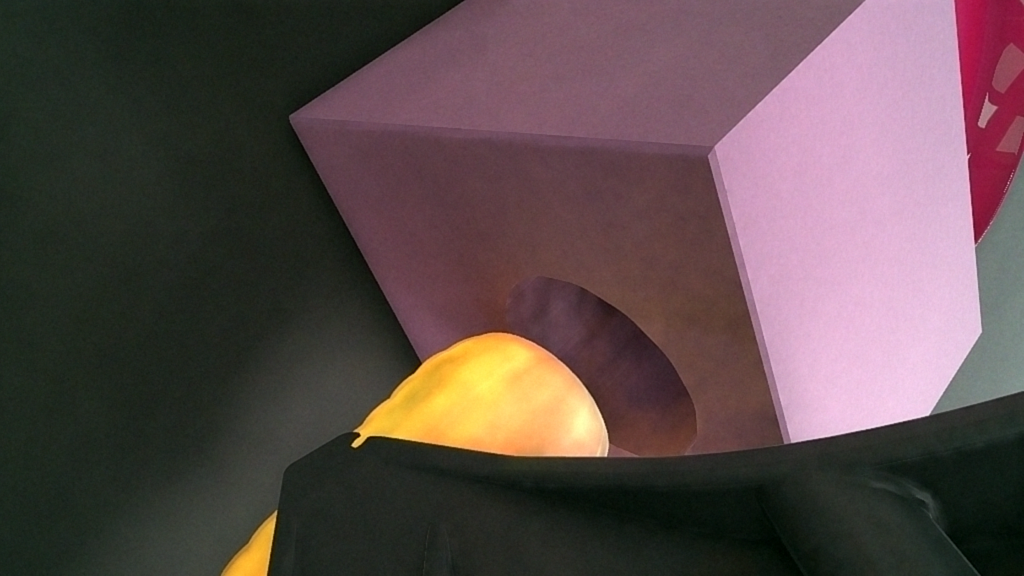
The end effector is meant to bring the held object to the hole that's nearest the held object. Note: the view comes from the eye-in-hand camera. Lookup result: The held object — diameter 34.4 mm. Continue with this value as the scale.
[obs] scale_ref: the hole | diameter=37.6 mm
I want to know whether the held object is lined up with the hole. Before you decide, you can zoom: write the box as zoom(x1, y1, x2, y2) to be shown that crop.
zoom(330, 160, 700, 530)
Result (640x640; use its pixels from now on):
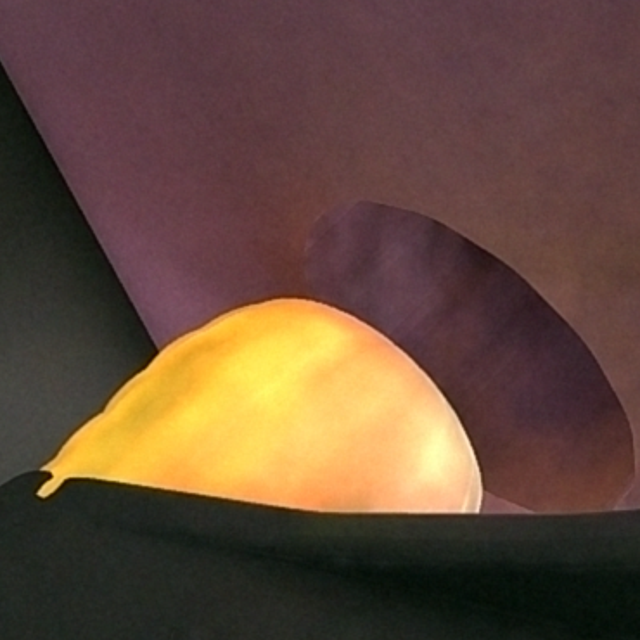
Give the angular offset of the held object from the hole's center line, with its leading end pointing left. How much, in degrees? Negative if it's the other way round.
0
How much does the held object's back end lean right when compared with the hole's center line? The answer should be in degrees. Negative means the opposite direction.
0
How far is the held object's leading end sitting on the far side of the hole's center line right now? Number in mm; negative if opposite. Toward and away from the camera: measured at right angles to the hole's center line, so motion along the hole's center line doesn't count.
3.2
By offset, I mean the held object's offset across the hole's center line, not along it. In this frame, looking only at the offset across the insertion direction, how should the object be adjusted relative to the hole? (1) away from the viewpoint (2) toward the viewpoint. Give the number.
2
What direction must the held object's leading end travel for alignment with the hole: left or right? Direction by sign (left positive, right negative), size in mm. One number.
-3.4
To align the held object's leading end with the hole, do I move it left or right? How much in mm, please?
right, 3.4 mm
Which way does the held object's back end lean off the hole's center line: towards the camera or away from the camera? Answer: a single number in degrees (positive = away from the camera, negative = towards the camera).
13
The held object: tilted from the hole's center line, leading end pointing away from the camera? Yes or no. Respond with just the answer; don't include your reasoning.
no
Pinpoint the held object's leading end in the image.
(407, 365)
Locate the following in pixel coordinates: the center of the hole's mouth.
(458, 365)
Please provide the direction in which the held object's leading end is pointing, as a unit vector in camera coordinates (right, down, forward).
[0.69, -0.67, 0.26]
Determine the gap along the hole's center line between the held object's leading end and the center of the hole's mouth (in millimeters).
2.0 mm
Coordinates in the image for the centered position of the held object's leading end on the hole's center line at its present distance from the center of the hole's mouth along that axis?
(445, 379)
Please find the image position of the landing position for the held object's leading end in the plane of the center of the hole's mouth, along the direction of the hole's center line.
(421, 351)
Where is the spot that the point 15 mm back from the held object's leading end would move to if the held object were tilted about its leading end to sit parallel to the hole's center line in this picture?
(301, 475)
